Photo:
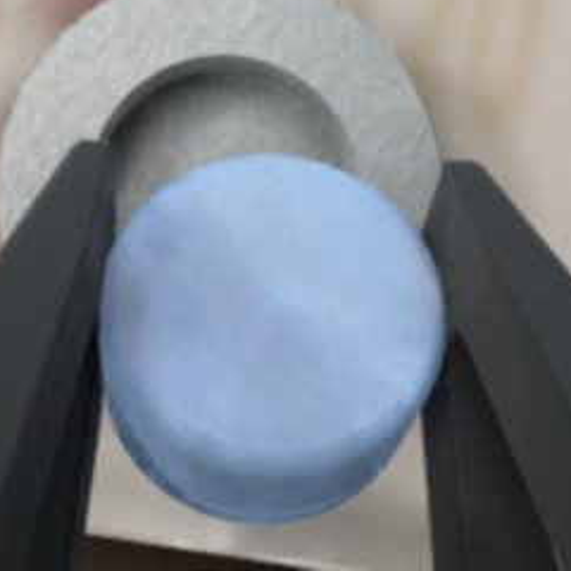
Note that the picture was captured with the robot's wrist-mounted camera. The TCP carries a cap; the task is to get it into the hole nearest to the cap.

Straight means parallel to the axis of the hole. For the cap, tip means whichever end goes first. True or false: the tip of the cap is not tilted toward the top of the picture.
True
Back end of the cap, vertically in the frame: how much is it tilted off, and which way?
25°, up
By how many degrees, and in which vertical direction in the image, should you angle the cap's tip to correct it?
25° up
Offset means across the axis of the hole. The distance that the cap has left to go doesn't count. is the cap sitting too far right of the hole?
yes
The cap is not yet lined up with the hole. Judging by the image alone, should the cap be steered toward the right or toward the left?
Toward the left
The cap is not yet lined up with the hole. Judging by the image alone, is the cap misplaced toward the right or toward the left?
Toward the right
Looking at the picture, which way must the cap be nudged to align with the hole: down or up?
Up
